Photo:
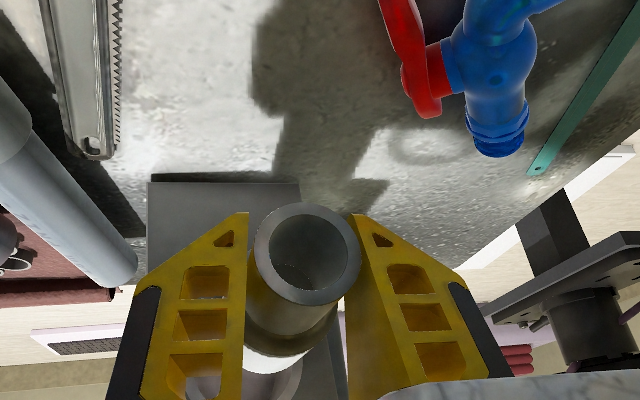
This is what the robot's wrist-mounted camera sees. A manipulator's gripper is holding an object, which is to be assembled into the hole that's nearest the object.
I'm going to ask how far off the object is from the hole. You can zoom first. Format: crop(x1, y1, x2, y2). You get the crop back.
crop(140, 150, 390, 400)
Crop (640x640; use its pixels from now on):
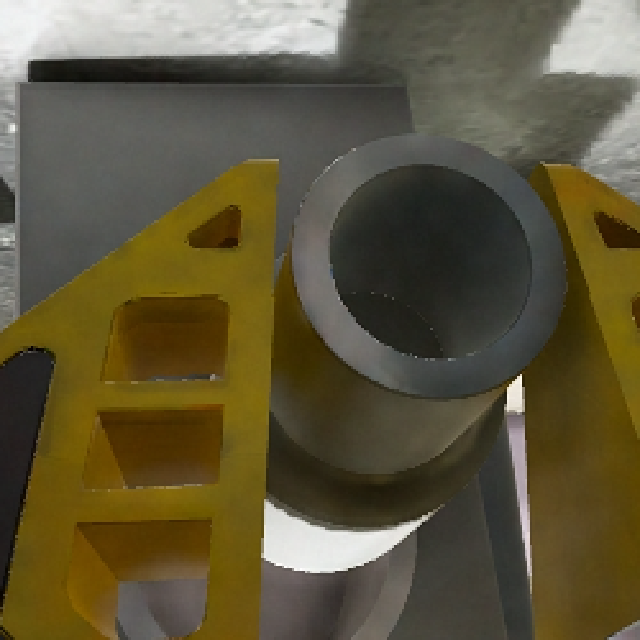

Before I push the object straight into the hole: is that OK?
Not yet. Tilt the object's rear end 3° right, pivoting on its leading end. Shift the object 8 mm left and 15 mm down in the image. Then guide it straight in.

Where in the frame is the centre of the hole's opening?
(267, 535)

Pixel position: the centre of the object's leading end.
(322, 444)

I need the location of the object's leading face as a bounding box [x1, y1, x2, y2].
[198, 328, 439, 572]

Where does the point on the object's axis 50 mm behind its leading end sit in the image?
(375, 355)

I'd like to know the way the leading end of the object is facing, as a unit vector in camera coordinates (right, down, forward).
[-0.24, 0.48, 0.84]

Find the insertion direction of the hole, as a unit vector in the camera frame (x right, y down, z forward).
[-0.30, 0.49, 0.82]

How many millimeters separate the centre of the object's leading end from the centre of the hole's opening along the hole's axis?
Can't tell exactly from nearly end-on: roughly 0 to 10 mm. A look from the side would settle it.

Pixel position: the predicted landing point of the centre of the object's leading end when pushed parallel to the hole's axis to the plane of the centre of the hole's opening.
(320, 447)
